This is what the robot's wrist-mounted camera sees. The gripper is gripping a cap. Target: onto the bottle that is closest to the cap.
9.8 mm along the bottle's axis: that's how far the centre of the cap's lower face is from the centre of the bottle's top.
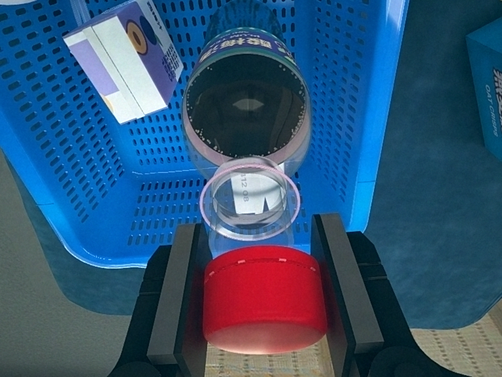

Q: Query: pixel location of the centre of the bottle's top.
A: x=251, y=243

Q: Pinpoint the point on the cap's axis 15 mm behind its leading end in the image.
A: x=265, y=331

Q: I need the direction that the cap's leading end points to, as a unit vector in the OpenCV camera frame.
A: [-0.03, -0.78, 0.63]

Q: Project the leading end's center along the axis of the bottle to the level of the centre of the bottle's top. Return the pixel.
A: x=260, y=245

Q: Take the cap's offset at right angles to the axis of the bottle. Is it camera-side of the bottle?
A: No.

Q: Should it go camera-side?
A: Yes.

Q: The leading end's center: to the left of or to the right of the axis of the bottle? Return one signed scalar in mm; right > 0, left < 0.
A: 2.6

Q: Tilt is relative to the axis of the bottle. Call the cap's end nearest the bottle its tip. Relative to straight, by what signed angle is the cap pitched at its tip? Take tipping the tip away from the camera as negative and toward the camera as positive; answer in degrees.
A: +13°
